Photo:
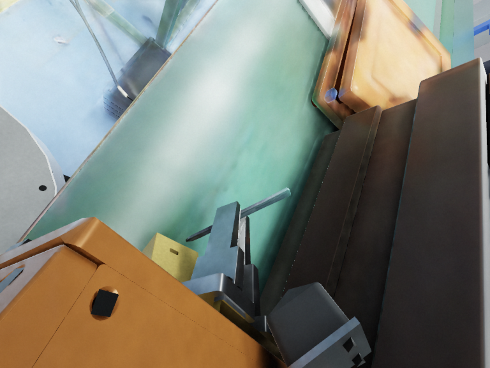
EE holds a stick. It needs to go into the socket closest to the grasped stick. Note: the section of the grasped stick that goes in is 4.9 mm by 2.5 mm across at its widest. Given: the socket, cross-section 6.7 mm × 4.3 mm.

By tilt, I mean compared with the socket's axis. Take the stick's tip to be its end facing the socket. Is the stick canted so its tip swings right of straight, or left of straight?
Left
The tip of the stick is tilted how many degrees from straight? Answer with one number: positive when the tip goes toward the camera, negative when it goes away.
-5°
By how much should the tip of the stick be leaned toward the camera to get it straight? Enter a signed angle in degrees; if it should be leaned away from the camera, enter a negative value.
5°
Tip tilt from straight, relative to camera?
5° away from the camera.
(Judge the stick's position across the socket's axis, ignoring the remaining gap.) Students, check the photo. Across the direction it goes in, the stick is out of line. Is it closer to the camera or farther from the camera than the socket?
Farther
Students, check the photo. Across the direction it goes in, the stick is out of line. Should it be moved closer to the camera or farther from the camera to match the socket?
Closer
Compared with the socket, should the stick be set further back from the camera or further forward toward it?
Further forward
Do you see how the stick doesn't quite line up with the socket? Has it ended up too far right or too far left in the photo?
It's ended up too far right.
